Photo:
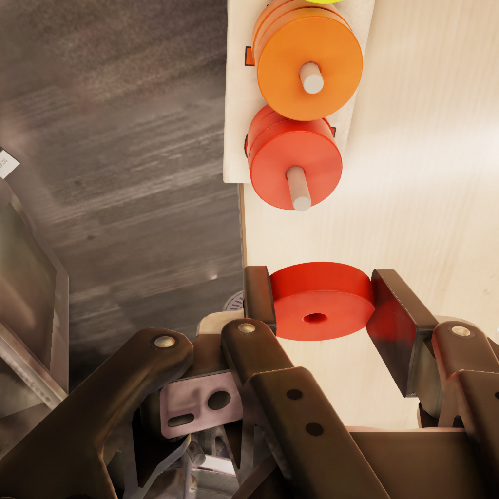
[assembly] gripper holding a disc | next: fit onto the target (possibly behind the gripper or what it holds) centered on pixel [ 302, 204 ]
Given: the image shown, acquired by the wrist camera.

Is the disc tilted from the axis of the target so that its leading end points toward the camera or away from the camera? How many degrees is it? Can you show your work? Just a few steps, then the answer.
Leading end at [313, 290]
10 mm back along its center line: [316, 318]
If it were straight, that would be at [318, 312]
The difference has a component of 6.0 px away from the camera
At about 2.14 px/mm, that's 6.0 / 2.14 = 2.8 mm
Its back end leans asin(2.8 / 10) = 16° that way, so its leading end points toward the camera
So: Toward, 16 degrees
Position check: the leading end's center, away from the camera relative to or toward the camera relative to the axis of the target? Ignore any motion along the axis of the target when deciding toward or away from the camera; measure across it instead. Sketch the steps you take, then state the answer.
Leading end at [313, 290], target at [302, 204]
Gap along the axis ≈ 35.2 mm
Pushed straight on, it lands at [299, 224]
Its miss has a component of 19.1 px away from the camera
Scale that way ≈ 2.14 px/mm
Offset = 19.1 / 2.14 = 8.9 mm
So: Away
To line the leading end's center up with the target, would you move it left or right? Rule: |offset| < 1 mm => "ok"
Right
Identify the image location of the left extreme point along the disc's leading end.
[258, 296]
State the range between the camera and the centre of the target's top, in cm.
19.0 cm
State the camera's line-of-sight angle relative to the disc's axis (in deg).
62 degrees
